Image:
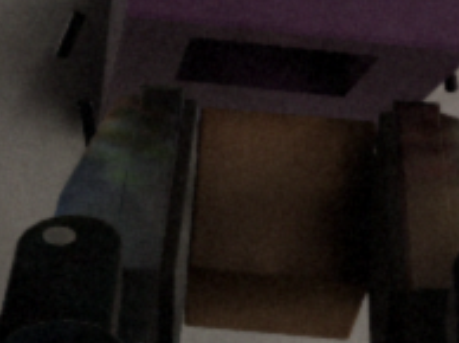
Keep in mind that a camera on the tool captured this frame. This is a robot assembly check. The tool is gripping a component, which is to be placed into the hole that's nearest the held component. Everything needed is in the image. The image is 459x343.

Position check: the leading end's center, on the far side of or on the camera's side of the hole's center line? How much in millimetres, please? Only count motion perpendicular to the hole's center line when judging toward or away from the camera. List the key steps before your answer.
Leading end at [281, 148], hole at [272, 68]
Gap along the axis ≈ 8.6 mm
Pushed straight in, it lands at [287, 77]
Its miss has a component of 7.4 px away from the camera
Scale that way ≈ 2.08 px/mm
Offset = 7.4 / 2.08 = 3.6 mm
Final answer: 3.6 mm to the far side
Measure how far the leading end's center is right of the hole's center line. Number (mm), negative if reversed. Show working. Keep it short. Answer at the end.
Leading end at [281, 148], hole at [272, 68]
Gap along the axis ≈ 8.6 mm
Pushed straight in, it lands at [287, 77]
Its miss has a component of 15.8 px right
Scale that way ≈ 8.59 px/mm
Offset = 15.8 / 8.59 = 1.8 mm
Final answer: 1.8
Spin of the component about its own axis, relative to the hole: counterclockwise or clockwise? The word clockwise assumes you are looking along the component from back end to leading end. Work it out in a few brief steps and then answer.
Across its leading end, its midline runs from [198, 141] to [365, 155]
Matched to the hole, that would run from [198, 138] to [364, 158]
So it's rolled about 5° counterclockwise
Final answer: counterclockwise
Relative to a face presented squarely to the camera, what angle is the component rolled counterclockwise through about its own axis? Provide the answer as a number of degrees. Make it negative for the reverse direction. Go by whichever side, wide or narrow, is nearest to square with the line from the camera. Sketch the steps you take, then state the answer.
Across its leading end, its midline runs from [198, 141] to [365, 155]
Square to the camera, that would run from [198, 143] to [366, 154]
So it's rolled about 3° clockwise
Final answer: -3
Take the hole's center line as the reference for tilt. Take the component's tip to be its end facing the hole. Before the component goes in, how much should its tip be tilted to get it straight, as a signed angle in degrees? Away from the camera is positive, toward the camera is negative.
-13°
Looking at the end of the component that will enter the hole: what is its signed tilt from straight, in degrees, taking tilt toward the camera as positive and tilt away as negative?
-13°
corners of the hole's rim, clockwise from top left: [190, 36], [379, 56], [344, 97], [174, 79]
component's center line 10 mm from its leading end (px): [276, 228]
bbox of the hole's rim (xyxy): [174, 36, 379, 97]
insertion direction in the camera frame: [0.09, -0.97, 0.21]
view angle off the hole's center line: 76°
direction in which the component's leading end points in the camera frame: [0.09, -0.90, 0.43]
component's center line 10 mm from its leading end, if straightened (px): [275, 233]
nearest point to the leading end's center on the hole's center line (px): [266, 141]
